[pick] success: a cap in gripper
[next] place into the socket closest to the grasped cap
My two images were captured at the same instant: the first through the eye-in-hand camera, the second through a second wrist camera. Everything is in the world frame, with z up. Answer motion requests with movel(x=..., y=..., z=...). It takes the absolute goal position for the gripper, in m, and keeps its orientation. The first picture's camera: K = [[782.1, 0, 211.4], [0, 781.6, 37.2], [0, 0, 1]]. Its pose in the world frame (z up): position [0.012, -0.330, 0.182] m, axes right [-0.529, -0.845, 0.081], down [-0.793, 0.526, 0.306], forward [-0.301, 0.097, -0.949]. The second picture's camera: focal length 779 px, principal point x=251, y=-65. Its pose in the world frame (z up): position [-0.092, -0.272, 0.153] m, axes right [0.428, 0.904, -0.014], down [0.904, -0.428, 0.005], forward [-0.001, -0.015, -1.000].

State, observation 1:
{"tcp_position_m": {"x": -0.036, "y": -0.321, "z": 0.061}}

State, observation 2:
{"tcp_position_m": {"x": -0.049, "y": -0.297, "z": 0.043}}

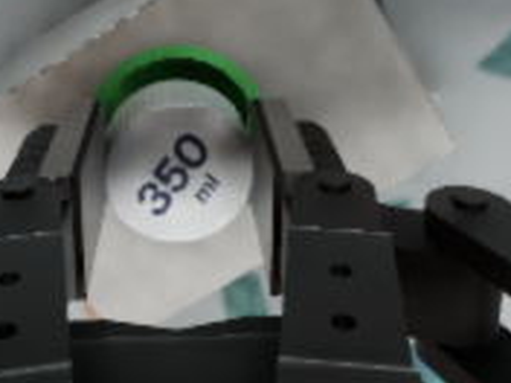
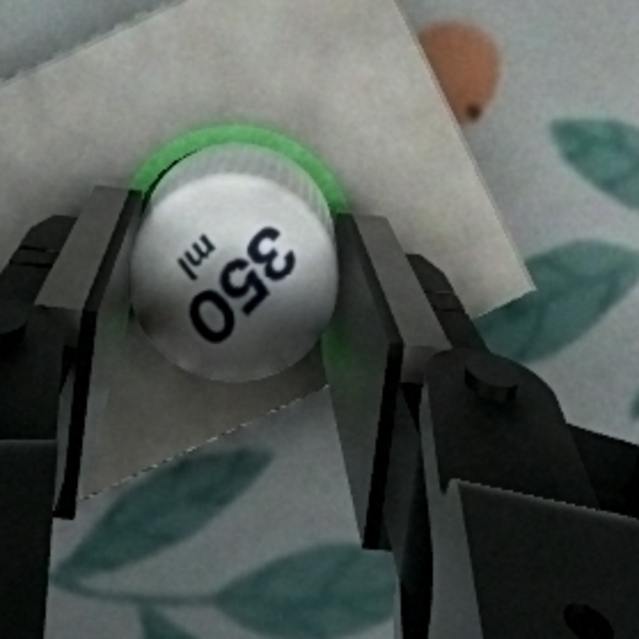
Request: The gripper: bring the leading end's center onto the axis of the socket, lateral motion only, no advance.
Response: movel(x=-0.047, y=-0.299, z=0.043)
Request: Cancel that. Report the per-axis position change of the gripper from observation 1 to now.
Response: {"x": -0.013, "y": 0.024, "z": -0.018}
